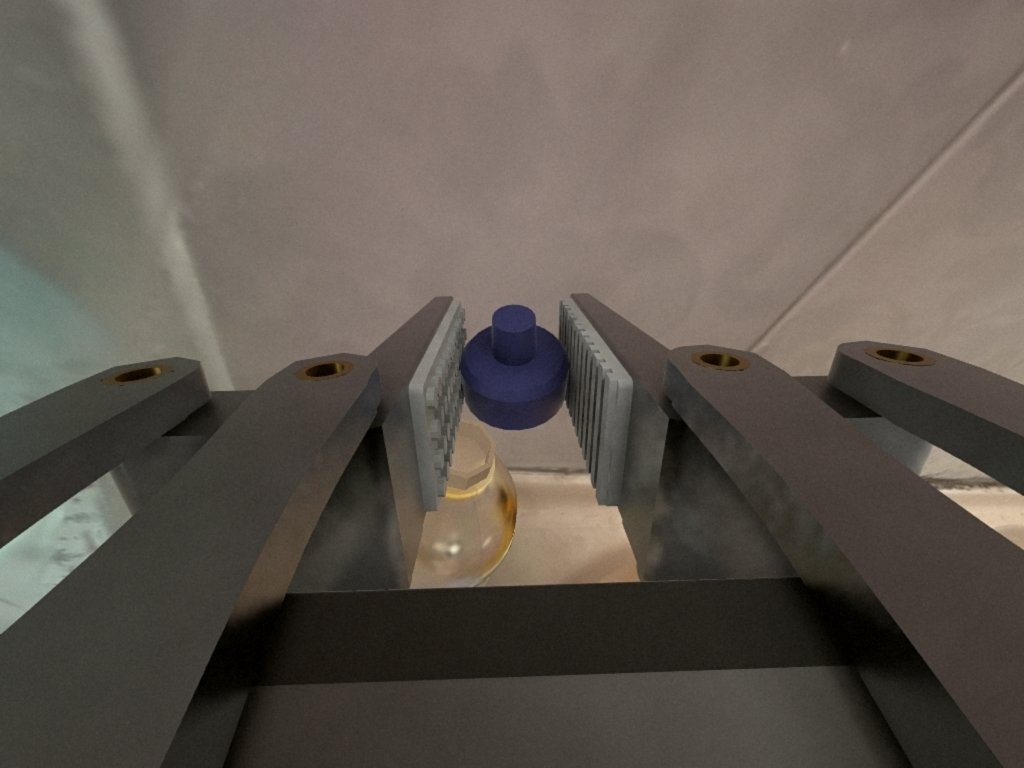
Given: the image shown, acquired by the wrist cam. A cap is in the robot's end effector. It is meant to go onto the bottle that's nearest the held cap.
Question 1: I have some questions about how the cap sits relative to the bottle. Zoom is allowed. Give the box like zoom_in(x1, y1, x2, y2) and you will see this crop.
zoom_in(310, 230, 600, 520)
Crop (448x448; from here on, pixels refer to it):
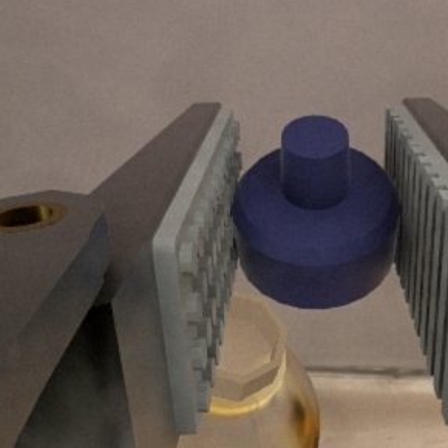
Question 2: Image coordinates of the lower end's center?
(316, 244)
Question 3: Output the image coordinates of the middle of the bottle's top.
(235, 333)
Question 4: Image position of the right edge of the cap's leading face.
(394, 258)
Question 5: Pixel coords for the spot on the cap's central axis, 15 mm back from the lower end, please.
(315, 175)
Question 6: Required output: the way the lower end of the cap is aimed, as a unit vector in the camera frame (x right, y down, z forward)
[0.01, 0.66, 0.75]
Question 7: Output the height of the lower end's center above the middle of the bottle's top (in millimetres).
22.8 mm
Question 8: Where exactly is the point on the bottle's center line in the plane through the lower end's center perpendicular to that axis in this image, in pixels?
(260, 252)
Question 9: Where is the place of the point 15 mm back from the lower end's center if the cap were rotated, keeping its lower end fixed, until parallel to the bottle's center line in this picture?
(343, 176)
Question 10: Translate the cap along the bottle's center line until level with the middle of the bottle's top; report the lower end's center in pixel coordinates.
(284, 324)
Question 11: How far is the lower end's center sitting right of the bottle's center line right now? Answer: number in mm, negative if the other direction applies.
7.8
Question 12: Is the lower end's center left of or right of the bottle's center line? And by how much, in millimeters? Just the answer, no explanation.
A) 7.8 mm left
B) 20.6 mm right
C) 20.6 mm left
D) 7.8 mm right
D
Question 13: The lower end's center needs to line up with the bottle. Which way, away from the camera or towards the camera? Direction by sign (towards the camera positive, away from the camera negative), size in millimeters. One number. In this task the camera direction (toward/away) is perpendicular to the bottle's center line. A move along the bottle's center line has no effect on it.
5.4
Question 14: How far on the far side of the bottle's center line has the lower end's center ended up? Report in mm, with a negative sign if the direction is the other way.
5.4
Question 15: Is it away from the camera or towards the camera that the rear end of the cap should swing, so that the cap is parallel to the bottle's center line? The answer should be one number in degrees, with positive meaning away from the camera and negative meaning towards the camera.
4
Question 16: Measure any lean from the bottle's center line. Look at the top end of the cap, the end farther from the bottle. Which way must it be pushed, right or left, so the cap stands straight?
Right
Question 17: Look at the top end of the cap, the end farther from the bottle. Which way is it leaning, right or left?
Left
